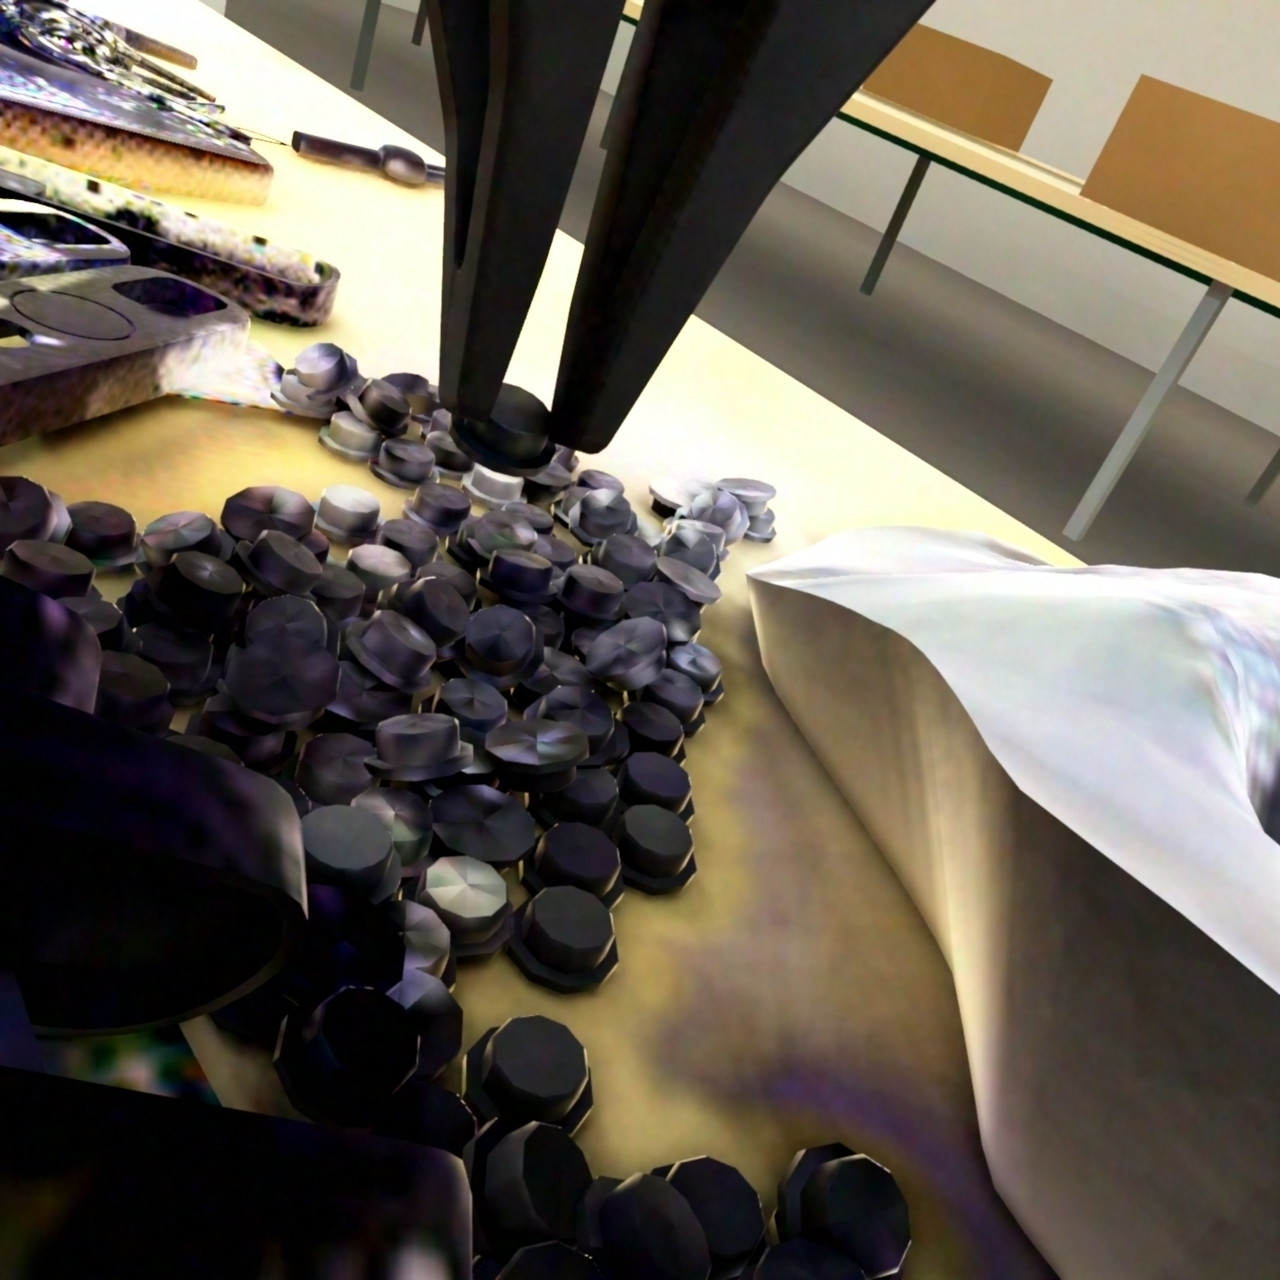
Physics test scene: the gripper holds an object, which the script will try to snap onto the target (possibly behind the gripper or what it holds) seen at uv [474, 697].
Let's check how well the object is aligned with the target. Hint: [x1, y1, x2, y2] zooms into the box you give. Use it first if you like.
[190, 350, 640, 800]
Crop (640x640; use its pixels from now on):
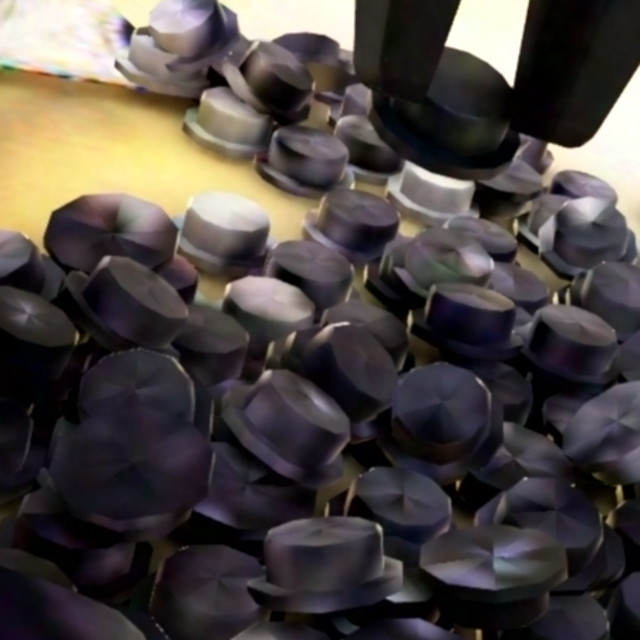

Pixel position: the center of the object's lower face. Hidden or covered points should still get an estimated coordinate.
(441, 128)

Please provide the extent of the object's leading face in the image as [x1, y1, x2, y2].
[366, 77, 514, 181]

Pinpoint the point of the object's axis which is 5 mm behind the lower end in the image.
(462, 80)

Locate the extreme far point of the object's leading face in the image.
(457, 88)

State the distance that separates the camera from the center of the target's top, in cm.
15.2 cm

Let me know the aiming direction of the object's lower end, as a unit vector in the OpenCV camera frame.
[-0.41, 0.66, 0.63]

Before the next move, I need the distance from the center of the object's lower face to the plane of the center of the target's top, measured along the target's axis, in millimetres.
35

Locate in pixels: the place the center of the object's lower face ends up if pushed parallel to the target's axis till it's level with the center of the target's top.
(339, 463)

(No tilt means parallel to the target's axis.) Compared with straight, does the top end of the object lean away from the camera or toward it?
toward

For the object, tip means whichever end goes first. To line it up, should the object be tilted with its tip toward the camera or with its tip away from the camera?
Tilt it 12° with its tip toward the camera.

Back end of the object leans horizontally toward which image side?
Right

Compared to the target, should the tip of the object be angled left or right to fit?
Right.

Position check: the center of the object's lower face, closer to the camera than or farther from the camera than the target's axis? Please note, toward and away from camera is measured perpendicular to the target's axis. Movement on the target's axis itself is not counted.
Farther

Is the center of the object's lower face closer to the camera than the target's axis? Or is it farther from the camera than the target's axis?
Farther

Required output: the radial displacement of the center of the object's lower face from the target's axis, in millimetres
7
